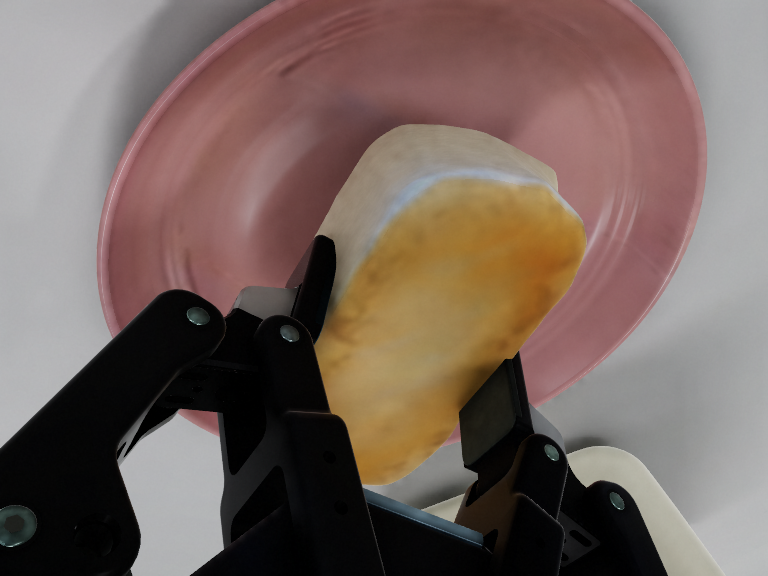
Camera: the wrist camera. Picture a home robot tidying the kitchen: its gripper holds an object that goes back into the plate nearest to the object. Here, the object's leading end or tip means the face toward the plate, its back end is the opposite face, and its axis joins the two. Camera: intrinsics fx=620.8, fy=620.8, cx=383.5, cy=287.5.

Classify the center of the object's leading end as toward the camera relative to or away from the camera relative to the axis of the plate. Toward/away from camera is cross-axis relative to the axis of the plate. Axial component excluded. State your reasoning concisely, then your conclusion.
Leading end at (388, 280), plate at (425, 284)
Gap along the axis ≈ 6.6 mm
Pushed straight in, it lands at (383, 267)
Its miss has a component of 31.2 px toward the camera
Scale that way ≈ 2.24 px/mm
Offset = 31.2 / 2.24 = 13.9 mm
=> Toward

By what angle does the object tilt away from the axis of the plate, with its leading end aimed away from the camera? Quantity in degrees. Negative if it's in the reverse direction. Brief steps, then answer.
If it were straight, the object would be seen about 43° from end-on
It's seen about 37° from end-on
Its back end leans 43 - 37 = 6° toward the camera, so its leading end points away from the camera
=> +6
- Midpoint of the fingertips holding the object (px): (403, 301)
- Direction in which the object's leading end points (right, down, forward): [-0.22, -0.57, 0.79]
